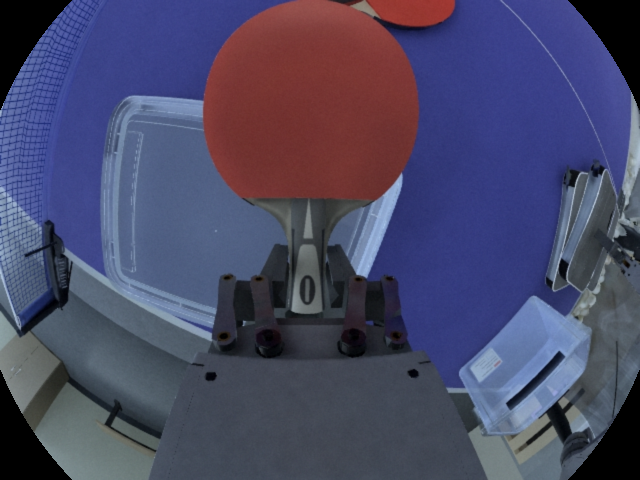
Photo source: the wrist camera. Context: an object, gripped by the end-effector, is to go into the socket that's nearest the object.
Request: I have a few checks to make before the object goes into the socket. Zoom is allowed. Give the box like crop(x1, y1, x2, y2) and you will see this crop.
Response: crop(180, 210, 370, 400)
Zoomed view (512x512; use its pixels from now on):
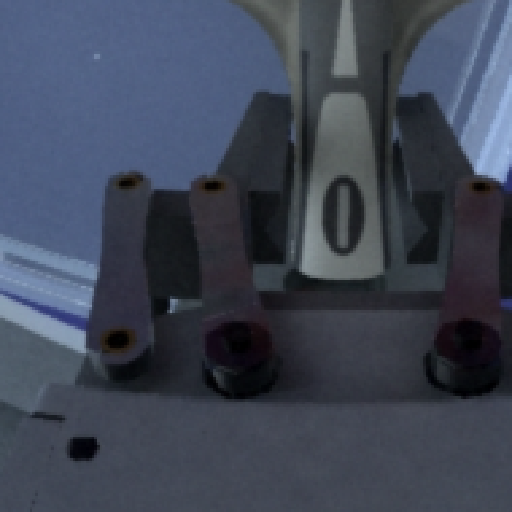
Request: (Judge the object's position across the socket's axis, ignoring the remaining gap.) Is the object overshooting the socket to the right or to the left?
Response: right
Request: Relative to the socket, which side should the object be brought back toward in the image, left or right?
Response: Left
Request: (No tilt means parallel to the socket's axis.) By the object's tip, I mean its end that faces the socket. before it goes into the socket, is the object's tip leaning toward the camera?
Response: no
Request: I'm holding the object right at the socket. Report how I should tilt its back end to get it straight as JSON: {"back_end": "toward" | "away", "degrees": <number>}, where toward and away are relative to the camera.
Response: {"back_end": "away", "degrees": 4}
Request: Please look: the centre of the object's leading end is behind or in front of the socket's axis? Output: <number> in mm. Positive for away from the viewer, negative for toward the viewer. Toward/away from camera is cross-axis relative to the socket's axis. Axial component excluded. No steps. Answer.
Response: 2
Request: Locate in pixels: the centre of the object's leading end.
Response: (342, 258)
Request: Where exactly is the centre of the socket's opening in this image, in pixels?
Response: (335, 282)
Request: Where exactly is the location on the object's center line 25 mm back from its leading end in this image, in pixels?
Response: (342, 197)
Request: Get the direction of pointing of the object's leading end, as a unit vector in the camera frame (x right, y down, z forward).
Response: [-0.04, 0.92, 0.40]
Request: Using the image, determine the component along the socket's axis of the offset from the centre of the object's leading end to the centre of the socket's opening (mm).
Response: 10
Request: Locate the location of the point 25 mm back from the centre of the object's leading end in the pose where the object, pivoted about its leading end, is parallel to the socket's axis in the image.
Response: (342, 195)
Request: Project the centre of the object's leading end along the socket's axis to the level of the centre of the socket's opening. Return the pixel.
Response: (342, 280)
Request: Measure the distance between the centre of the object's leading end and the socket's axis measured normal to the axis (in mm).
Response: 3
